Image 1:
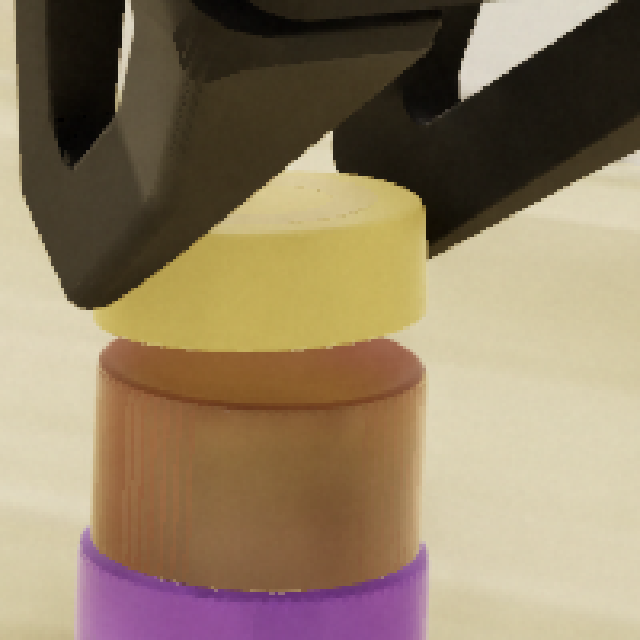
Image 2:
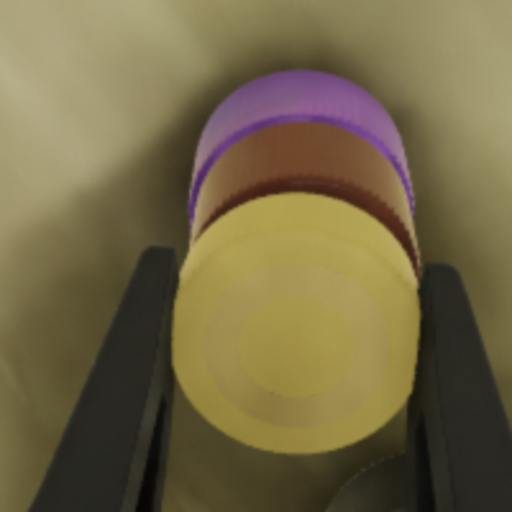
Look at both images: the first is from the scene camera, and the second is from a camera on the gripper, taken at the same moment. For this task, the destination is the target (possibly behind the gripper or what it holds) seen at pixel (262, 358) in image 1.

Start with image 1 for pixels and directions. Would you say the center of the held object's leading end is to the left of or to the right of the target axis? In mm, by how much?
0 mm
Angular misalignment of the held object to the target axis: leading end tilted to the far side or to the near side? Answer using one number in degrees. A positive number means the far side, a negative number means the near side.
-3.5
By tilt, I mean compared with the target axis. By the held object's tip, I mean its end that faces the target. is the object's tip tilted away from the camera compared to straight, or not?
no
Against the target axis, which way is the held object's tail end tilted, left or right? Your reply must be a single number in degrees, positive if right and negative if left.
-3.4
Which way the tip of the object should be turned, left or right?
It should be turned to the left.
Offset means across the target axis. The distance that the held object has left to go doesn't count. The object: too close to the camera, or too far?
Too close
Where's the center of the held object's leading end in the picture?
[260, 314]
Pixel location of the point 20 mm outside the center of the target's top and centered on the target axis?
[270, 138]
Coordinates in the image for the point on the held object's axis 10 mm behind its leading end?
[257, 202]
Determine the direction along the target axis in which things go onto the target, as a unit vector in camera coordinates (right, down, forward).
[-0.05, 0.96, 0.28]
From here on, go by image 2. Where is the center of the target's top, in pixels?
[303, 282]
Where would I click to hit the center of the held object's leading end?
[297, 304]
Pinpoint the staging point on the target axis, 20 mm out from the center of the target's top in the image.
[305, 379]
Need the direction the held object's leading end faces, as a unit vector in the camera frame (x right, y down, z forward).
[0.05, -0.32, 0.95]
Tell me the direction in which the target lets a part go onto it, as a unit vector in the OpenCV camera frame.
[0.03, -0.40, 0.92]
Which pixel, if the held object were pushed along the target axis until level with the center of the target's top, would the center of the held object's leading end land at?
[297, 285]
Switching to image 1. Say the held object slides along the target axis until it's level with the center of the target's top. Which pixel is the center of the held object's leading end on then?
[258, 361]
